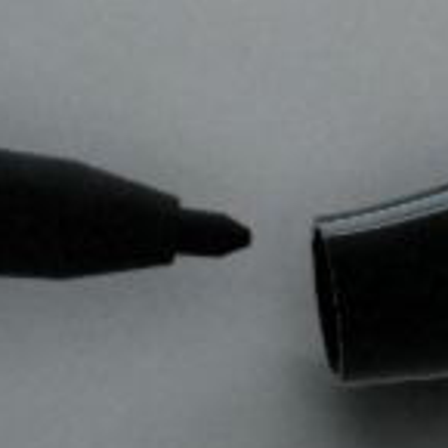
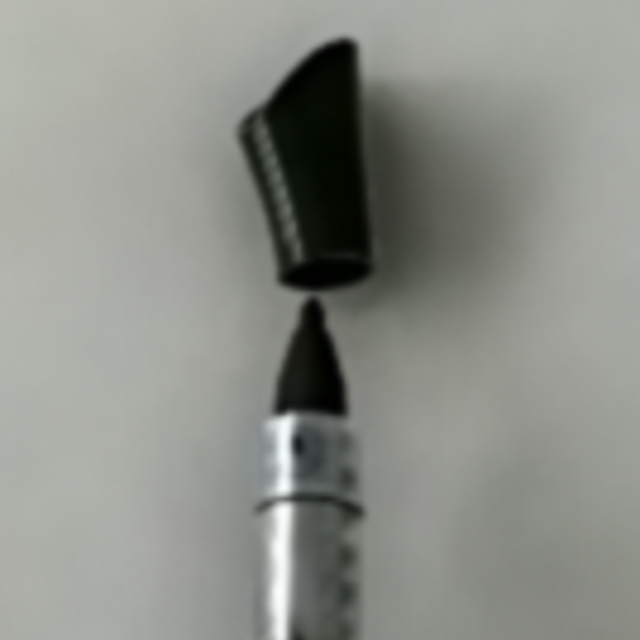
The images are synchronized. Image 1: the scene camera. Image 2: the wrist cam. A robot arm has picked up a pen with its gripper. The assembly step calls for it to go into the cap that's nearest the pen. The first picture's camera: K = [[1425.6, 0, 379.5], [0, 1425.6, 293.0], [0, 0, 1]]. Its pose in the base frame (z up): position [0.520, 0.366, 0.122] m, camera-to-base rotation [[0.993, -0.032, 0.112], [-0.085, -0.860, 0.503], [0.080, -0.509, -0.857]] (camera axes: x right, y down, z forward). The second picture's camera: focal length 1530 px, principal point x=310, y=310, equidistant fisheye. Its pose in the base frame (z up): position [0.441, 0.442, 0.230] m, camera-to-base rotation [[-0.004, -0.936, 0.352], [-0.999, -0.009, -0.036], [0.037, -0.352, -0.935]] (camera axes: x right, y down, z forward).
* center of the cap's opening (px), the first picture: x=326, y=301
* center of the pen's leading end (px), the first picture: x=252, y=238
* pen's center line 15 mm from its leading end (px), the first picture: x=78, y=220
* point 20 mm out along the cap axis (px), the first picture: x=105, y=331
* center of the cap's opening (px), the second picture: x=327, y=273
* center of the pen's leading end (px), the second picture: x=311, y=297
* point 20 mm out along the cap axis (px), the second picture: x=342, y=396
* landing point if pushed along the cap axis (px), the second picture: x=307, y=259
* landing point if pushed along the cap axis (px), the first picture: x=322, y=229

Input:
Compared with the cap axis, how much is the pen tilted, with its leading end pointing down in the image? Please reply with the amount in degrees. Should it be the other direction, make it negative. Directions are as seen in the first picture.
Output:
13

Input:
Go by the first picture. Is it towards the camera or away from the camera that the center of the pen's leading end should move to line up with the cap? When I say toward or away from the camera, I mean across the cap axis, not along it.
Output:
away

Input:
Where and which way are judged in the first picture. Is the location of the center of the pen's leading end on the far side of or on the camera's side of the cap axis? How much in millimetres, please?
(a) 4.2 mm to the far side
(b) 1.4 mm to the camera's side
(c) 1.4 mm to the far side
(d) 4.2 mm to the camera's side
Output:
d

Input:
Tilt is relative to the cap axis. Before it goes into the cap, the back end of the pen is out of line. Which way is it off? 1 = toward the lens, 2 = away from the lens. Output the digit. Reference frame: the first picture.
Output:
1
